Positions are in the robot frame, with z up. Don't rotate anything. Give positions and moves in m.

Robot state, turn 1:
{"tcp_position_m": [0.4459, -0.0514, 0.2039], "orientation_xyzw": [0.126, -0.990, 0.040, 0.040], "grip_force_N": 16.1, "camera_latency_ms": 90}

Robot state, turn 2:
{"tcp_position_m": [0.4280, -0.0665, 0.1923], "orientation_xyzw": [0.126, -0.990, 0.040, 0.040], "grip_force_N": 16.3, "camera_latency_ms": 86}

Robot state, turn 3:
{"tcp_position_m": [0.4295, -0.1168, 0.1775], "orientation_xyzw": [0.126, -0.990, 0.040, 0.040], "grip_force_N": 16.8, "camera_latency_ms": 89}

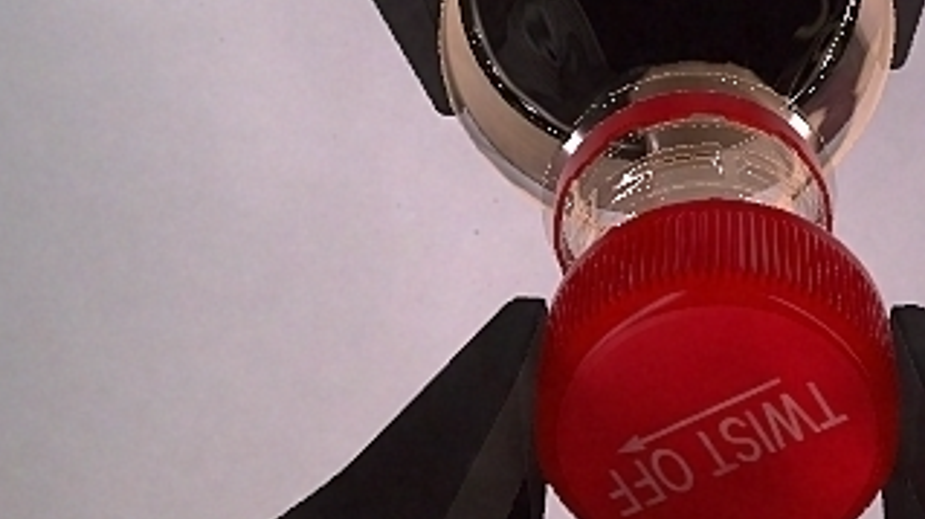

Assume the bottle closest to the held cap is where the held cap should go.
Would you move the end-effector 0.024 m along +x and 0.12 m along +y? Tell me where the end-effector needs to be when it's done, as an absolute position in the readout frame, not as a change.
[0.4535, 0.0032, 0.1775]
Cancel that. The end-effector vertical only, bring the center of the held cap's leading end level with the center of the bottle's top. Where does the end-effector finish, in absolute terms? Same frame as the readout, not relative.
[0.4295, -0.1168, 0.1608]
